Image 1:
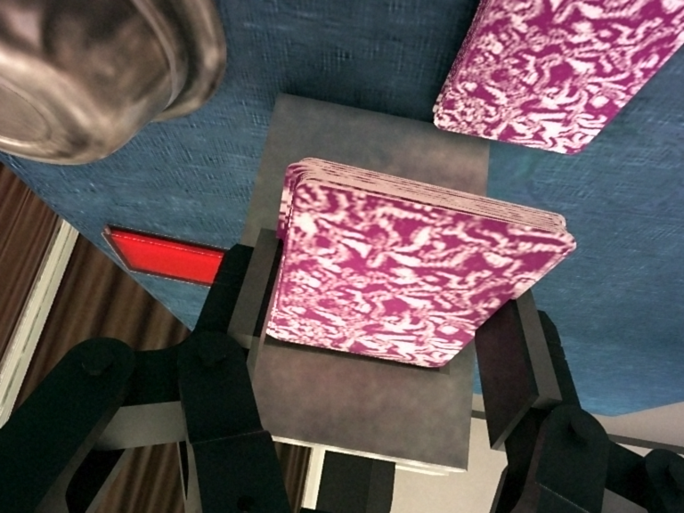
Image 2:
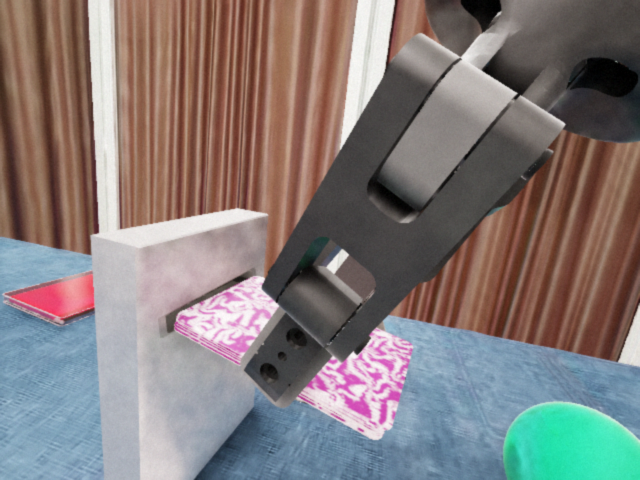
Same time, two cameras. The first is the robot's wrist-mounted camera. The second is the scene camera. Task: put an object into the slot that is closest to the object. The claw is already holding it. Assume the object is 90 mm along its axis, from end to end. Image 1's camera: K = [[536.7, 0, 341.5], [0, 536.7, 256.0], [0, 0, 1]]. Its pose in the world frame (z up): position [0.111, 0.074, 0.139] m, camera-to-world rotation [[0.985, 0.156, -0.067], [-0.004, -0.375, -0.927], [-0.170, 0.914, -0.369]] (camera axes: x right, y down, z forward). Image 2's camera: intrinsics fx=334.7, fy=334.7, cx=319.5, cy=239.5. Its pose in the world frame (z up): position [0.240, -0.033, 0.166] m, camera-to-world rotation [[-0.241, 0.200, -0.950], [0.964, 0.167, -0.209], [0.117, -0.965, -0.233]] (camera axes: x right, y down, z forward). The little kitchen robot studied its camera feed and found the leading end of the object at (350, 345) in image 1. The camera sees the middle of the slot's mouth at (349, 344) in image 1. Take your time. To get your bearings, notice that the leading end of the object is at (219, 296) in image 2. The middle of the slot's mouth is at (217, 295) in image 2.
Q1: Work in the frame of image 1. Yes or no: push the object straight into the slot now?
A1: No. Swing the object's back end 4° to the left and 8° toward the bottom of the picture, pivoting on its leading end. Then push it straight in.
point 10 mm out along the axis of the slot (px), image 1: (352, 338)
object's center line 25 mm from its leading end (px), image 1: (366, 317)
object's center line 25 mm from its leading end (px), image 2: (263, 317)
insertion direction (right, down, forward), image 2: [-0.93, -0.19, 0.32]
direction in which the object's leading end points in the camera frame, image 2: [-0.88, -0.33, 0.33]
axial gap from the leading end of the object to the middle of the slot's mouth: 1.6 mm
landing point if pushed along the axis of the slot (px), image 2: (217, 295)
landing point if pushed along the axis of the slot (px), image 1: (350, 345)
